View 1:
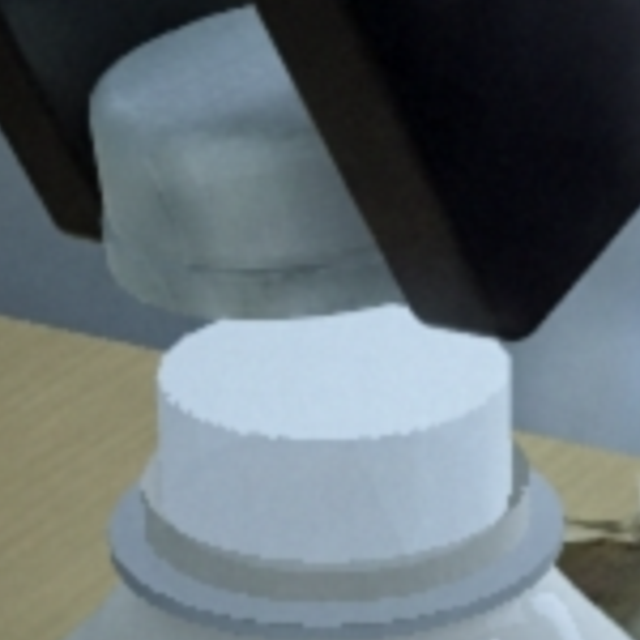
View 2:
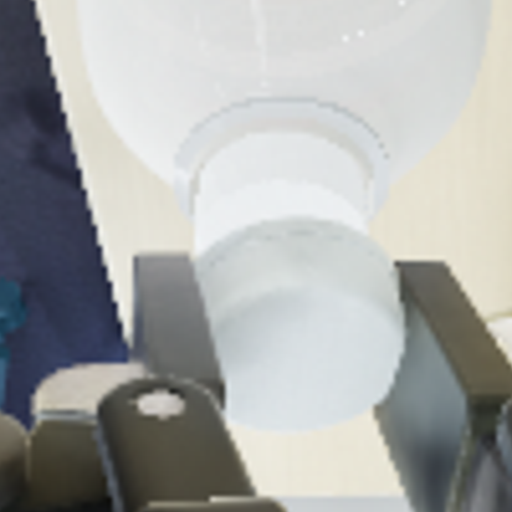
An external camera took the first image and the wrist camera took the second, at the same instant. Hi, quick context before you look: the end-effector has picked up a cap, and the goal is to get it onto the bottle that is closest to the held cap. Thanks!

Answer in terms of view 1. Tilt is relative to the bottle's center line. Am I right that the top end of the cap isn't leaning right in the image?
Yes

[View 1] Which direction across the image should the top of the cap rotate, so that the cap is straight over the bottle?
Right

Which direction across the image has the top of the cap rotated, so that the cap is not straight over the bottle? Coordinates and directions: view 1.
Left

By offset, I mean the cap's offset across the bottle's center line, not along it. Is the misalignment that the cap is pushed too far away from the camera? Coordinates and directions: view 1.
Yes

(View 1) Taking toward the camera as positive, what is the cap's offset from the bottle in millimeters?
-1.8 mm
